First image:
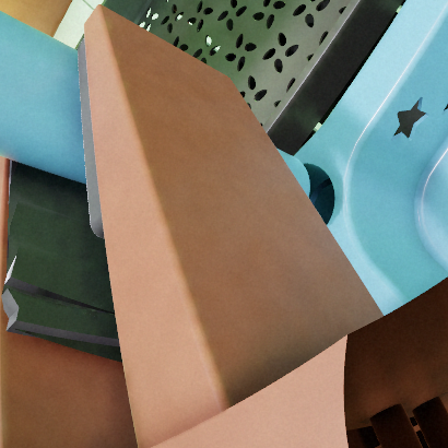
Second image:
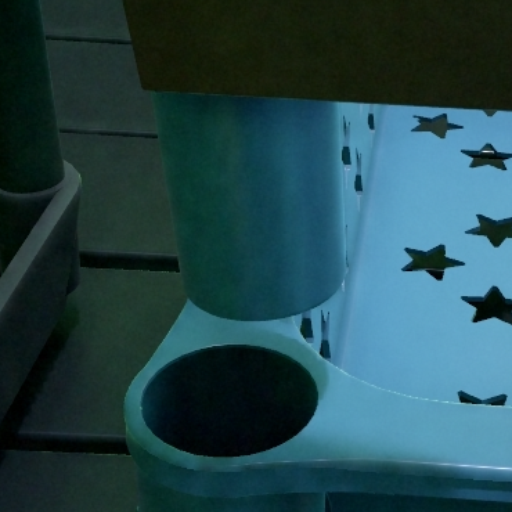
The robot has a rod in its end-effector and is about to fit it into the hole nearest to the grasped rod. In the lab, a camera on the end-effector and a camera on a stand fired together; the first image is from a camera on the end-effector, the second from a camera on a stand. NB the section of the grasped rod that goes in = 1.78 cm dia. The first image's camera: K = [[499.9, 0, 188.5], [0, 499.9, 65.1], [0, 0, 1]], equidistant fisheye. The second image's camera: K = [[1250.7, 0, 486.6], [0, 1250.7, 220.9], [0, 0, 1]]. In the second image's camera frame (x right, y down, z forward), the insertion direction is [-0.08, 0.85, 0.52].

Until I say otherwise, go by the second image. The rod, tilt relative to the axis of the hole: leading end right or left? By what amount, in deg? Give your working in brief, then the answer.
Leading end at [266, 282]
20 mm back along its center line: [248, 115]
If it were straight, that would be at [264, 118]
The difference has a component of 15.5 px left
At about 10.13 px/mm, that's 15.5 / 10.13 = 1.5 mm
Its rear end leans asin(1.5 / 20) = 4° that way, so its leading end points right
So: right, 4 deg

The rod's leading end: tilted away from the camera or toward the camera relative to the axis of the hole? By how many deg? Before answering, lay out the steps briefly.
Leading end at [266, 282]
20 mm back along its center line: [248, 115]
If it were straight, that would be at [264, 118]
The difference has a component of 3.7 px away from the camera
At about 4.57 px/mm, that's 3.7 / 4.57 = 0.8 mm
Its rear end leans asin(0.8 / 20) = 2° that way, so its leading end points toward the camera
So: toward, 2 deg

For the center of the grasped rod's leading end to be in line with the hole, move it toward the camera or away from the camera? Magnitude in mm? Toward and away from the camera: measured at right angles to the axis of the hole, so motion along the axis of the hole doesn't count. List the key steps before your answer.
The second image: leading end at [266, 282], hole at [230, 396]
The first image: leading end at [279, 194], hole at [299, 202]
Let g be the gap along the axis, d the offset away from the second image's camera, and s the offset to the right in the second image
s ≈ 4.1 mm
In the second image it looks 12.0 mm out along the axis: 0.77 g + 0.64 d - 0.01 s = 12.0
In the first image it looks -0.6 mm across the axis (down is positive): -0.95 d + 0.3 s = -0.6
Solving: g = 14.0 mm, d = 1.9 mm
So: toward, 1.9 mm

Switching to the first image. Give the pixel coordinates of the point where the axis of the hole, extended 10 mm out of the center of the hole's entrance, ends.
[275, 196]

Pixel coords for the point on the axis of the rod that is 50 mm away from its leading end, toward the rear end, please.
[76, 117]

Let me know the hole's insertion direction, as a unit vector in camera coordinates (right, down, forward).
[0.73, 0.34, 0.60]

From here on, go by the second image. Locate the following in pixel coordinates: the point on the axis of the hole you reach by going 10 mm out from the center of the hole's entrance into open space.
[228, 324]

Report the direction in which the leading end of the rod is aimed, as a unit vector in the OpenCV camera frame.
[0.00, 0.87, 0.50]

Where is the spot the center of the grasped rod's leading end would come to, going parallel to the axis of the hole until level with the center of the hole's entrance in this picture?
[267, 383]

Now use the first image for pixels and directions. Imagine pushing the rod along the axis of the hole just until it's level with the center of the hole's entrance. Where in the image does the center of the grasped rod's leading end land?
[315, 203]

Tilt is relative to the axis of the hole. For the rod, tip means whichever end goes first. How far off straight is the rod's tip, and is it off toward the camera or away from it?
3°, toward the camera

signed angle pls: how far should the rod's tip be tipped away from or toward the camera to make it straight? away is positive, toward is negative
+3°
